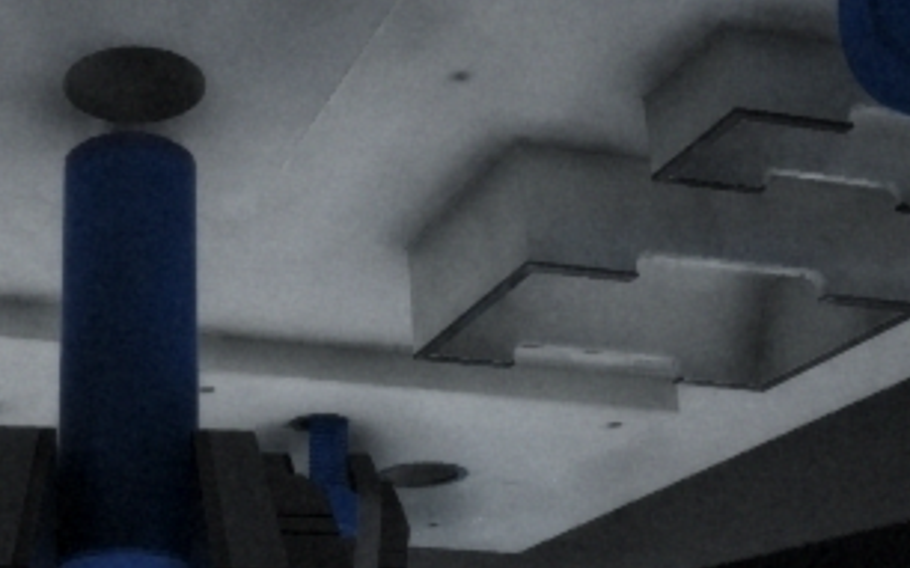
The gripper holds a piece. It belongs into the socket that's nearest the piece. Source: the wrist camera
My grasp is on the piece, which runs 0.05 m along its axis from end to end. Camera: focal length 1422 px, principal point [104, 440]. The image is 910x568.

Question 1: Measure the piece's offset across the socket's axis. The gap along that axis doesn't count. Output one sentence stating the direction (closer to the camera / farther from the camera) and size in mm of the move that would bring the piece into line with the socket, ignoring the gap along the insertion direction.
Move it 5.8 mm closer to the camera.
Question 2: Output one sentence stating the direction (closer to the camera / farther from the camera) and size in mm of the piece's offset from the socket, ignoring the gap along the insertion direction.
The piece is 5.8 mm farther from the camera.
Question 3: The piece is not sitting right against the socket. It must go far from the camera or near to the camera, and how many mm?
Near to the camera, by 5.8 mm.
